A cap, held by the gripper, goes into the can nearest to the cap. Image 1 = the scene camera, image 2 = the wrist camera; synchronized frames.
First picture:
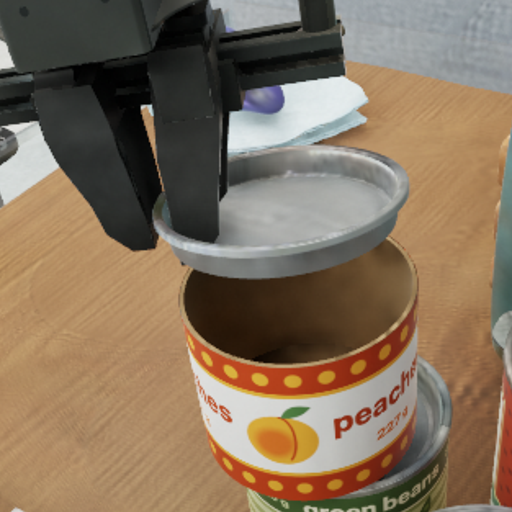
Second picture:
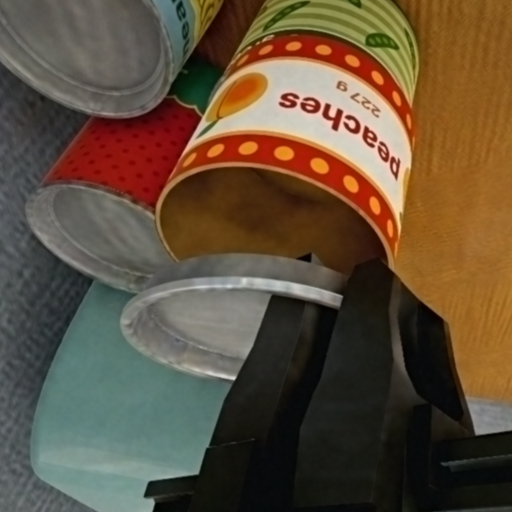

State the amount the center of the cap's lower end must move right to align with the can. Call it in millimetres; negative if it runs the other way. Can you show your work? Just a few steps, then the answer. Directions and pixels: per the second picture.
Leading end at x=268, y=314, can at x=274, y=253
Gap along the axis ≈ 18.5 mm
Pushed straight in, it lands at x=287, y=257
Its miss has a component of 13.9 px right
Scale that way ≈ 3.71 px/mm
Offset = 13.9 / 3.71 = 3.7 mm
Answer: -3.7
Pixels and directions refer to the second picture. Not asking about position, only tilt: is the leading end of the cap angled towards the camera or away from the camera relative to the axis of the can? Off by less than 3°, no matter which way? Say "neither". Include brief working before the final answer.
Leading end at x=268, y=314
10 mm back along its center line: x=263, y=352
If it were straight, that would be at x=257, y=349
The difference has a component of 1.5 px away from the camera
At about 1.8 px/mm, that's 1.5 / 1.8 = 0.8 mm
Its rear end leans asin(0.8 / 10) = 5° that way, so its leading end points towards the camera
Answer: Towards
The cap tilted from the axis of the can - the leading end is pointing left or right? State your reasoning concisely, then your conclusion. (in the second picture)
Leading end at x=268, y=314
10 mm back along its center line: x=263, y=352
If it were straight, that would be at x=257, y=349
The difference has a component of 6.8 px right
At about 4.16 px/mm, that's 6.8 / 4.16 = 1.6 mm
Its rear end leans asin(1.6 / 10) = 9° that way, so its leading end points left
Answer: Left
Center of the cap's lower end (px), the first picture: x=281, y=224
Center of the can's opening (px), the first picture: x=296, y=285
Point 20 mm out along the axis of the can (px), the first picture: x=289, y=225
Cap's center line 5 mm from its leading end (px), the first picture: x=279, y=206
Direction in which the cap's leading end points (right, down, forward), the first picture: [0.15, 0.83, 0.53]
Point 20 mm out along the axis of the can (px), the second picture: x=252, y=315
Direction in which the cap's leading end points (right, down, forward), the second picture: [0.05, -0.86, 0.50]
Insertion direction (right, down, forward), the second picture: [0.18, -0.78, 0.60]
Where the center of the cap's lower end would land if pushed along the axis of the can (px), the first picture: x=287, y=279
